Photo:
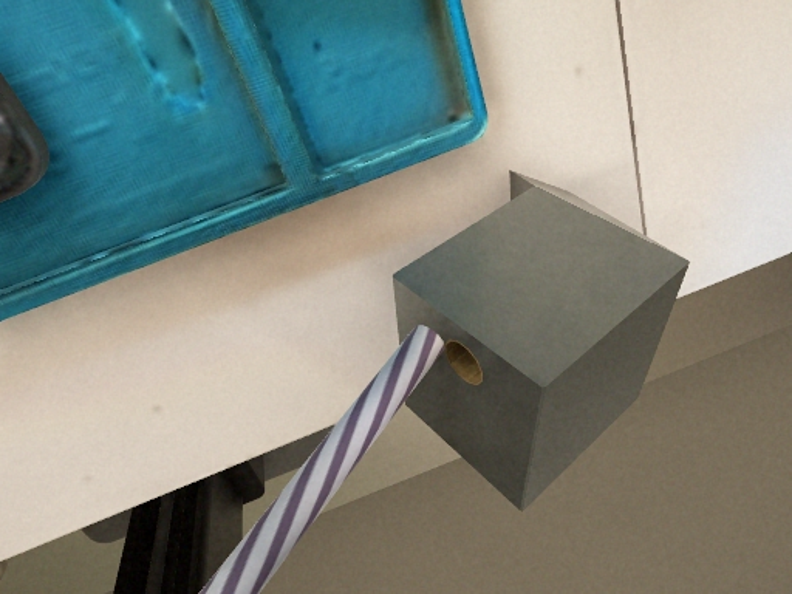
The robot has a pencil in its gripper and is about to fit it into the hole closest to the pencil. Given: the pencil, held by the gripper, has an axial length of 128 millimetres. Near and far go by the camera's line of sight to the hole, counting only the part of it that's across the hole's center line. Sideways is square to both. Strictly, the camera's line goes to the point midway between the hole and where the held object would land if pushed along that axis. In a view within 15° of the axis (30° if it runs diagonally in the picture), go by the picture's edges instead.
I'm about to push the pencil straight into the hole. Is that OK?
No. Tilt the pencil's rear end 14.7° toward the top of the picture, pivoting on its leading end. Move the pencil 0.0079 m toward the bottom of the picture. Then slide it straight in.
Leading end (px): (429, 337)
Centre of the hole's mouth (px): (463, 362)
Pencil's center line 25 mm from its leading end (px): (352, 435)
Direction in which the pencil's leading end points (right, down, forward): [0.58, -0.68, 0.45]
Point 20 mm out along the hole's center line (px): (386, 420)
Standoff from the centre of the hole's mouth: 0.0028 m
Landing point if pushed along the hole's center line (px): (440, 330)
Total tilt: 14.7°
